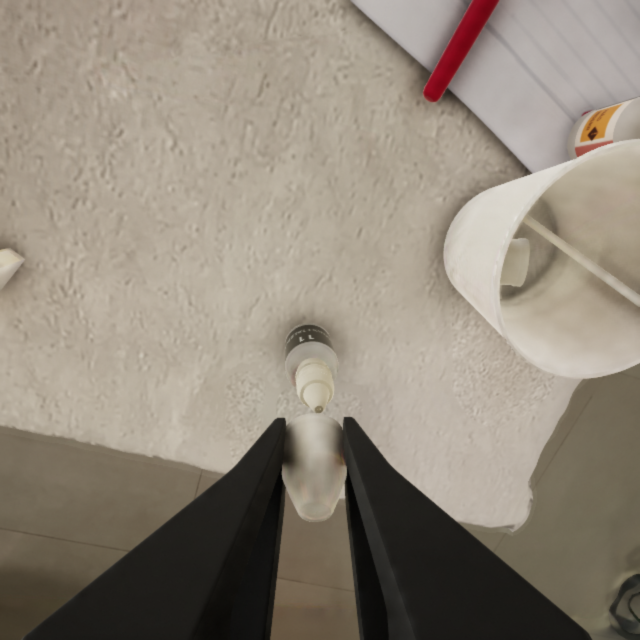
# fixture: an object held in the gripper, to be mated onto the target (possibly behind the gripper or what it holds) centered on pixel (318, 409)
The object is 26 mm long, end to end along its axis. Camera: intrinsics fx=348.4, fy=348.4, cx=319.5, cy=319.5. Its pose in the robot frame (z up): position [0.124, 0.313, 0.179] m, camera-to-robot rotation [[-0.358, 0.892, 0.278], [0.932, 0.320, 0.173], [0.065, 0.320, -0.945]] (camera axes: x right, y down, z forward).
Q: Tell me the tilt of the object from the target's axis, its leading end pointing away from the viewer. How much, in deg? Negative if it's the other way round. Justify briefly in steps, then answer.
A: Leading end at (313, 435)
20 mm back along its center line: (315, 492)
If it were straight, that would be at (316, 482)
The difference has a component of 10.2 px away from the viewer
At about 2.95 px/mm, that's 10.2 / 2.95 = 3.5 mm
Its tail end leans asin(3.5 / 20) = 10° that way, so its leading end points toward the viewer
So: -10
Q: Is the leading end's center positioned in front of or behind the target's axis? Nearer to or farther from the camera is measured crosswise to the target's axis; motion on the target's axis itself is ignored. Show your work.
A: Leading end at (313, 435), target at (318, 409)
Gap along the axis ≈ 3.8 mm
Pushed straight on, it lands at (312, 428)
Its miss has a component of 17.8 px away from the viewer
Scale that way ≈ 2.61 px/mm
Offset = 17.8 / 2.61 = 6.8 mm
So: Behind
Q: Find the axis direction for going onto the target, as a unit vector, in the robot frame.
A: [0.00, 0.00, -1.00]
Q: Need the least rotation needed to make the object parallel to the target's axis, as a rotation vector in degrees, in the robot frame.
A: [2, -10, 0]
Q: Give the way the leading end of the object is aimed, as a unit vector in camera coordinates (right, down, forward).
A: [-0.04, -0.48, 0.88]
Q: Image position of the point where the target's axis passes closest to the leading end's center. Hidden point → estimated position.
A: (319, 416)
